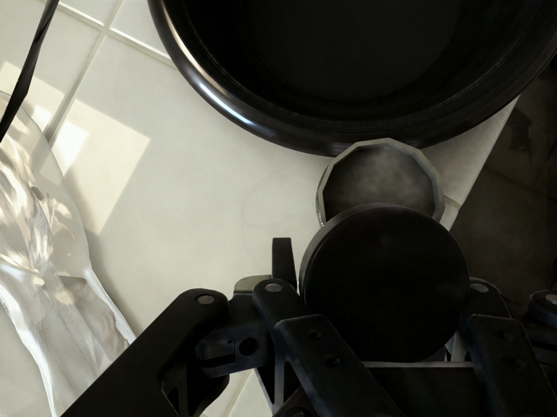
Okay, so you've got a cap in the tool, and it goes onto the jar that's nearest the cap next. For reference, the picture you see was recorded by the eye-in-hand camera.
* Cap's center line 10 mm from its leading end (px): (386, 290)
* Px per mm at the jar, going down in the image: 3.2
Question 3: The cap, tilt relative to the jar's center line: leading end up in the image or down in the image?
Up
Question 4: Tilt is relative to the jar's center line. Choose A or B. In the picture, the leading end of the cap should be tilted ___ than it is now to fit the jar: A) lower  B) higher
A
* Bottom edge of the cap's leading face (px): (373, 354)
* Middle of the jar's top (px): (380, 199)
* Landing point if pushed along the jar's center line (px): (372, 276)
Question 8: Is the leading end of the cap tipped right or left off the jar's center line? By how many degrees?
Left, 9°
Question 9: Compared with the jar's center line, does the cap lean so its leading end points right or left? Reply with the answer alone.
Left
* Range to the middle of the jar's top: 14.1 cm
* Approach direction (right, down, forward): [0.10, 0.05, 0.99]
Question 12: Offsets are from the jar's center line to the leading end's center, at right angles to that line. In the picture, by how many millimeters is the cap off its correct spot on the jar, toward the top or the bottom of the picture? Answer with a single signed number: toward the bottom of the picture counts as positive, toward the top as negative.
+23.7 mm
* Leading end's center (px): (376, 280)
